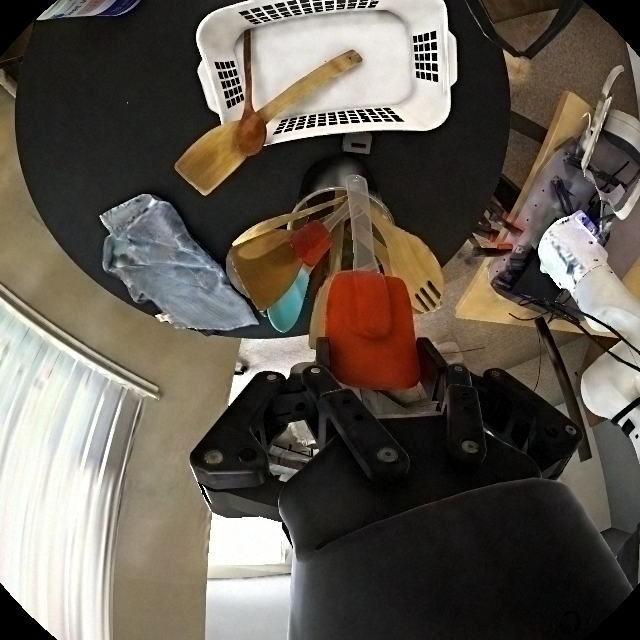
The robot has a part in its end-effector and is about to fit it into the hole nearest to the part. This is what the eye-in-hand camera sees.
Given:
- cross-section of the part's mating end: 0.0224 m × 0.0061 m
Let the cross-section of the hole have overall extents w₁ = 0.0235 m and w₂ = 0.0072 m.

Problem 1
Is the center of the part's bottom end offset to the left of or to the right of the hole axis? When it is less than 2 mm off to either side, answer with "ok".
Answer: left

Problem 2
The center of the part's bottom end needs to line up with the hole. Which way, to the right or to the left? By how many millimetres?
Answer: right, 16.0 mm

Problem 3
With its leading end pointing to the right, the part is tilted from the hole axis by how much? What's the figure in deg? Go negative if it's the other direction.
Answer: +2

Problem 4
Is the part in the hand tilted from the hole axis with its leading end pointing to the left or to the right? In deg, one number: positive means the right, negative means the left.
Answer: +2
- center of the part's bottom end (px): (355, 176)
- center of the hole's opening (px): (358, 145)
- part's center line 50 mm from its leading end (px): (358, 196)

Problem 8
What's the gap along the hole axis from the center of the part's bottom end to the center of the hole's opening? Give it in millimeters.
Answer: Hard to tell at this size: about 117 to 165 mm. A closer look would help.
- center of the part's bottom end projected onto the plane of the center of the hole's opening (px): (348, 146)
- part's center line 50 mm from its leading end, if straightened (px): (359, 193)
